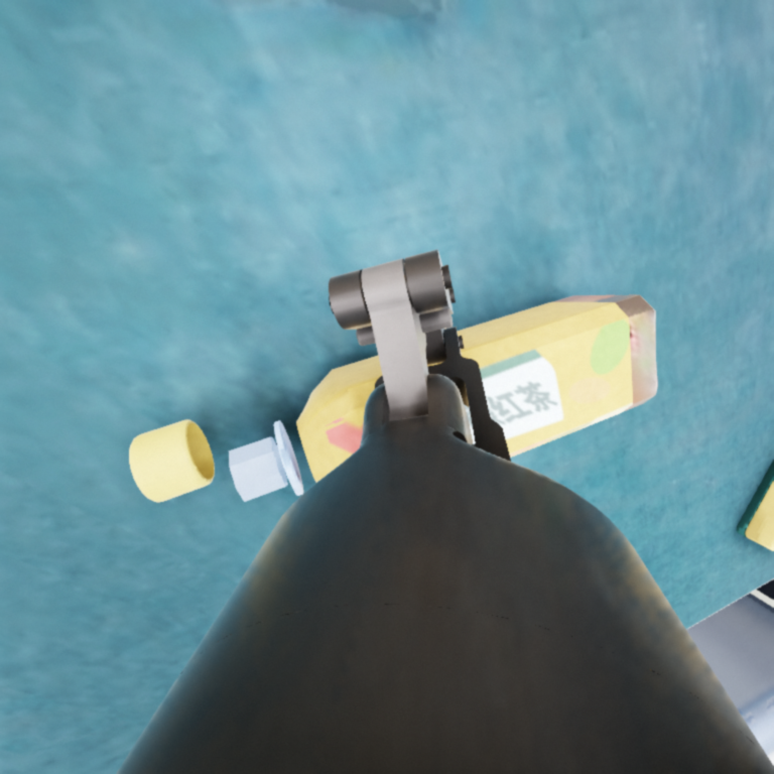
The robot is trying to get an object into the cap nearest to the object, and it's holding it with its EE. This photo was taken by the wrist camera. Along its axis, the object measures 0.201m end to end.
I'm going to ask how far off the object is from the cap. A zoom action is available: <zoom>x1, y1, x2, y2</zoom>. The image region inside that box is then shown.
<zoom>140, 350, 400, 610</zoom>
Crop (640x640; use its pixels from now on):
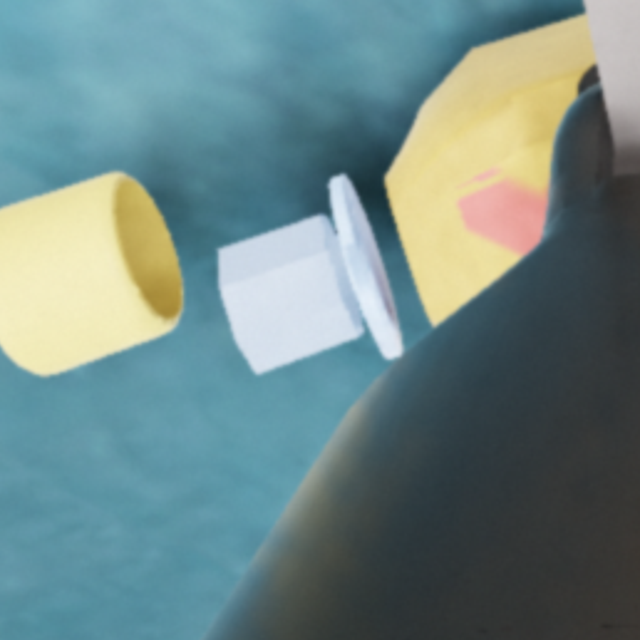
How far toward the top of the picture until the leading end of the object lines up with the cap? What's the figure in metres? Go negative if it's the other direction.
+0.0153
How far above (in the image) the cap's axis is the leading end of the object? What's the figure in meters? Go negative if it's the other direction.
-0.0153
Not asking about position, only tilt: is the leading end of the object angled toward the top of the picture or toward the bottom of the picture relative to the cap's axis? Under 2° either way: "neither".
neither
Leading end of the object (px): (243, 309)
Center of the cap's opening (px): (149, 248)
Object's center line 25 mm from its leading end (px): (382, 260)
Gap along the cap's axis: 0.0108 m
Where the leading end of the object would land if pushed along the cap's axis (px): (180, 332)
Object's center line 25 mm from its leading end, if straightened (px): (382, 258)
